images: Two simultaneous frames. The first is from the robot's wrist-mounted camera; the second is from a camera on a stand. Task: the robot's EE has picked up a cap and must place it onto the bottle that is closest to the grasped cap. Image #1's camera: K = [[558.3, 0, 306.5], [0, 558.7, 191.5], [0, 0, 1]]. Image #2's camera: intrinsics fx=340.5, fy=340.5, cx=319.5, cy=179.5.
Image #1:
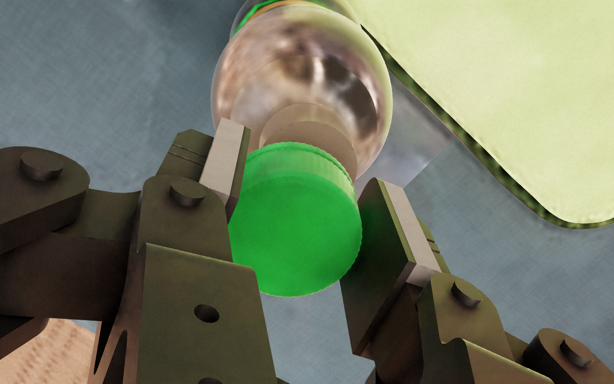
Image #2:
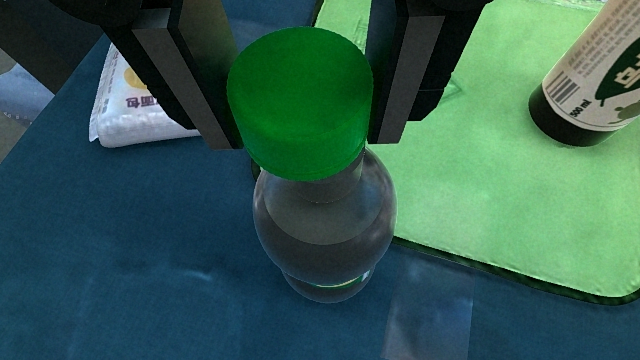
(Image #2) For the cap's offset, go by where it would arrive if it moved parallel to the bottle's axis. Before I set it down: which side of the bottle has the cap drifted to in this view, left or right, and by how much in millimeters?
Left, 4 millimeters
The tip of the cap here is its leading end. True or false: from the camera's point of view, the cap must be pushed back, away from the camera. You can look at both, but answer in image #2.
True
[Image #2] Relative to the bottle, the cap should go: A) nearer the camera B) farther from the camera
B
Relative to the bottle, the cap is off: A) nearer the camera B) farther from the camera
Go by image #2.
A
